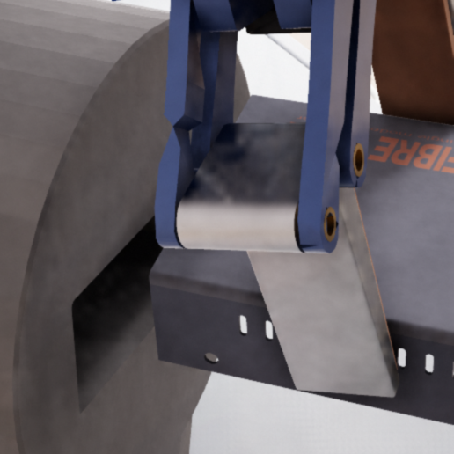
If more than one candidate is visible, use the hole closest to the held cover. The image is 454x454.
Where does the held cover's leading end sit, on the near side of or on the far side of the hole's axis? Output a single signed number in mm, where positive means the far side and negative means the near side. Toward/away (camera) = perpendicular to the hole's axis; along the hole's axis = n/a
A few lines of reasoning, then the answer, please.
Leading end at x=208, y=219, hole at x=153, y=273
Gap along the axis ≈ 9.9 mm
Pushed straight in, it lands at x=171, y=210
Its miss has a component of 2.2 px to the far side
Scale that way ≈ 1.64 px/mm
Offset = 2.2 / 1.64 = 1.3 mm
So: +1.3

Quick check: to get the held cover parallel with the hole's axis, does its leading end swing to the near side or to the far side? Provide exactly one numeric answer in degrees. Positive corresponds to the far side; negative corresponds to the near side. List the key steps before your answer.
If it were straight, the held cover would be seen about 68° from end-on
It's seen about 73° from end-on
Its tail end leans 73 - 68 = 5° to the far side, so its leading end points to the near side
So: +5

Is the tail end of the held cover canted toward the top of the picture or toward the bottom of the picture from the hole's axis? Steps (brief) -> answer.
Leading end at x=208, y=219
50 mm back along its center line: x=413, y=257
If it were straight, that would be at x=408, y=267
The difference has a component of 11.1 px toward the top of the picture
At about 4.41 px/mm, that's 11.1 / 4.41 = 2.5 mm
Its tail end leans asin(2.5 / 50) = 3° that way, so its leading end points toward the bottom of the picture
So: Up

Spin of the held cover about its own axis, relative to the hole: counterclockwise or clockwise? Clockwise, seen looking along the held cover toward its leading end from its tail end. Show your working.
Across its leading end, its midline runs from x=204, y=176 to x=211, y=260
Matched to the hole, that would run from x=207, y=171 to x=208, y=265
So it's rolled about 8° counterclockwise
So: Counterclockwise
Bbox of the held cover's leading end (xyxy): [148, 92, 257, 359]
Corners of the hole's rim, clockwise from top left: x=218, y=147, x=220, y=248, x=79, y=414, x=71, y=303
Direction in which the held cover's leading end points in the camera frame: [-0.93, -0.17, 0.33]
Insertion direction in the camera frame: [-0.89, -0.21, 0.40]
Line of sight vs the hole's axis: 67°
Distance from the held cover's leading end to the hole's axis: 15.7 mm
